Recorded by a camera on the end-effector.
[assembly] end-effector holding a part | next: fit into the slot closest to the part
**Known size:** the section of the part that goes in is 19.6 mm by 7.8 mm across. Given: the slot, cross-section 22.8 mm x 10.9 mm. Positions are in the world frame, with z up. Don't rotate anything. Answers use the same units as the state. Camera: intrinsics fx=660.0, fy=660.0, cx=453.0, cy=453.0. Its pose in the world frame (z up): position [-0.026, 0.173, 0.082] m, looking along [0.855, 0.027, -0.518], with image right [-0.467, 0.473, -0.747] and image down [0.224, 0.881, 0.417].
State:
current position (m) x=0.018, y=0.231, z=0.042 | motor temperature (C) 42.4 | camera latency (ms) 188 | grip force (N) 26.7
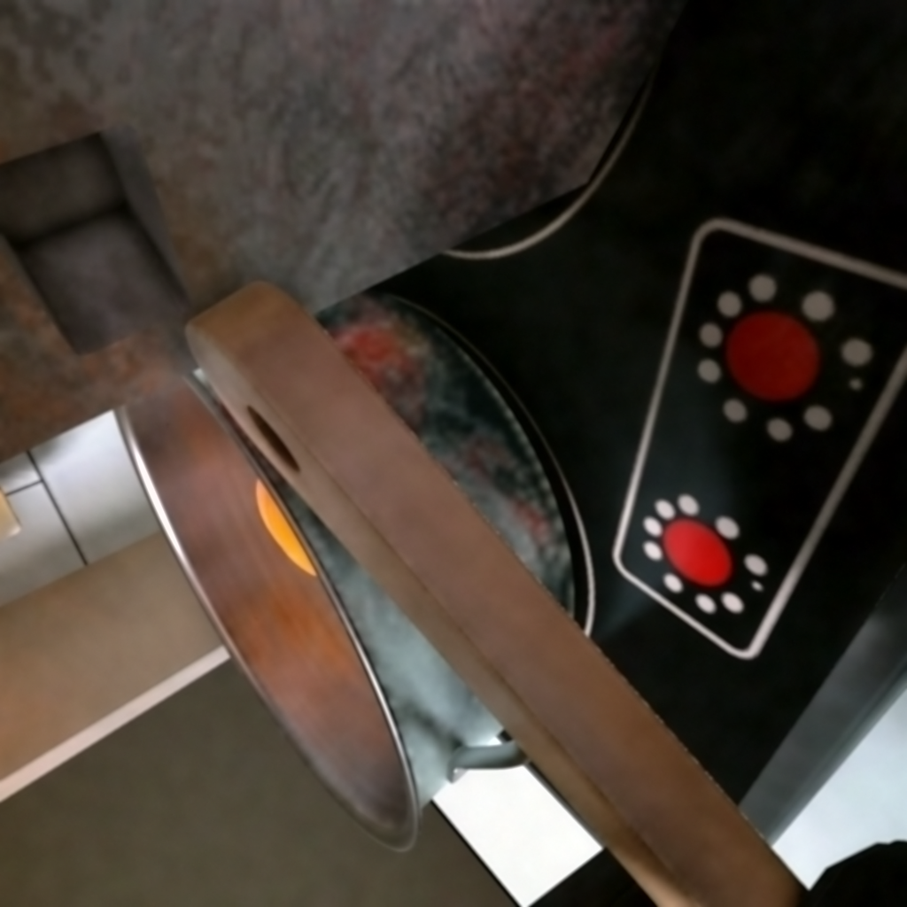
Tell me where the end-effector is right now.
x=0.018, y=0.231, z=0.042
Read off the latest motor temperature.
42.4 C
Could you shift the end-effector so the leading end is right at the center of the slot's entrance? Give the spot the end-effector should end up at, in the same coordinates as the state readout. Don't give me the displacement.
x=0.009, y=0.227, z=0.051
